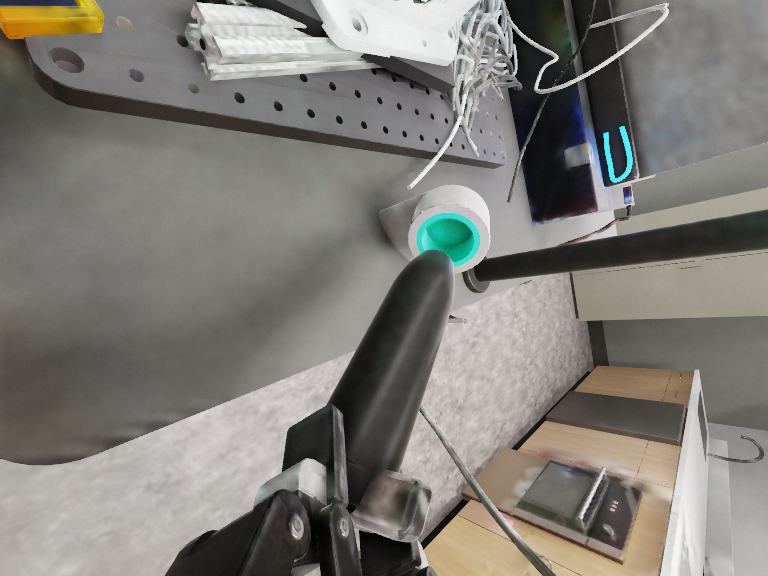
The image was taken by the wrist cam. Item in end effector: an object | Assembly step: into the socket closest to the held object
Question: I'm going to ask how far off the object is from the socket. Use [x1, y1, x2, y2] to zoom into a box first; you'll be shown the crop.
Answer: [240, 150, 560, 470]
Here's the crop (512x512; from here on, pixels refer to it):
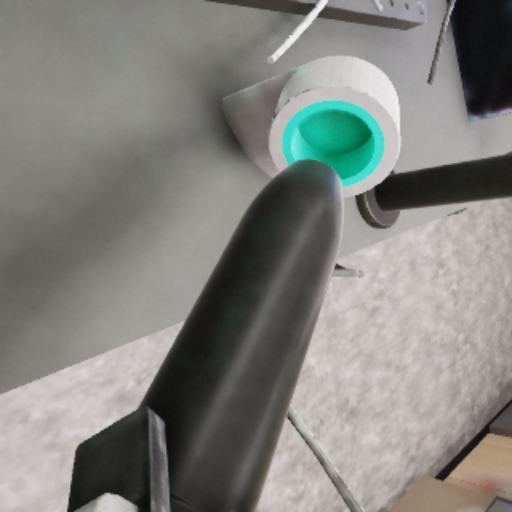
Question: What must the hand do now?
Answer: Tilt the object's back end 9° right and 5° toward the camera, pivoting on its leading end. Move the object 5.6 mm right and 1.6 mm toward the camera. Then slide it straight in.
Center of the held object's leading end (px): (313, 181)
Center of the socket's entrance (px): (331, 146)
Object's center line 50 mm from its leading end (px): (276, 265)
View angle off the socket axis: 31°
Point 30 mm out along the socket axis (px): (326, 184)
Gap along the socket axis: 26.9 mm
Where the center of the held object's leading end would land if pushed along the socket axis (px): (319, 147)
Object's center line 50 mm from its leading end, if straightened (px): (298, 262)
